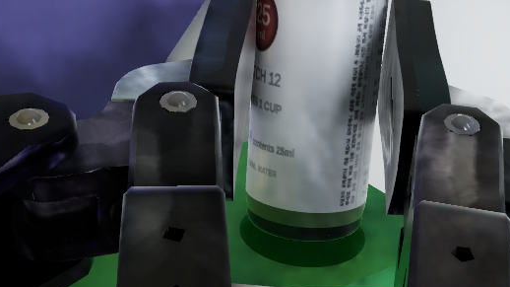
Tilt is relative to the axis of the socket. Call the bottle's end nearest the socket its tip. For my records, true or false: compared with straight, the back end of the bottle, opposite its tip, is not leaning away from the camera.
False
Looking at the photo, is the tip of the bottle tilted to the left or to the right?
To the right.
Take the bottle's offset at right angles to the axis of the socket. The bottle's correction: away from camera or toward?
Toward the camera.
